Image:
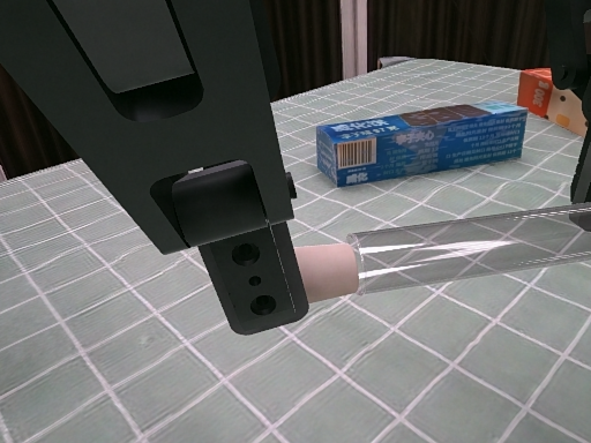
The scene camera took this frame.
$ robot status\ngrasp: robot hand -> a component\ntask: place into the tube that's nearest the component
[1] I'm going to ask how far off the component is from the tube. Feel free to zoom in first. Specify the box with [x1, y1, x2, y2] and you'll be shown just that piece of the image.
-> [270, 210, 390, 330]
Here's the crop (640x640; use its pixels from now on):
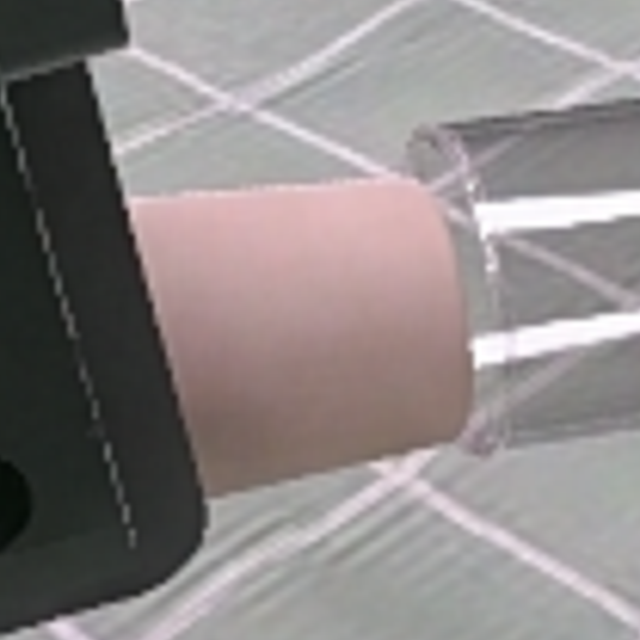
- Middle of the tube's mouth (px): (443,291)
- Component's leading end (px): (438,307)
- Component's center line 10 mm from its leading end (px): (268,334)
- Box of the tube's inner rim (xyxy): [404, 146, 488, 438]
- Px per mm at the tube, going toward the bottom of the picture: 17.3
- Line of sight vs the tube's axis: 76 degrees
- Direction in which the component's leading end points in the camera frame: [0.98, -0.14, 0.12]
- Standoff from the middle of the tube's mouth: 0.9 mm
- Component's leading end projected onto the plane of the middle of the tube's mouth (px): (452,305)

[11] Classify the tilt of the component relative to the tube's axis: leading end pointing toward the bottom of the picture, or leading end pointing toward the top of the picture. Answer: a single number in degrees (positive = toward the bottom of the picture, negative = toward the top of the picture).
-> -1
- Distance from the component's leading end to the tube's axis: 1.8 mm
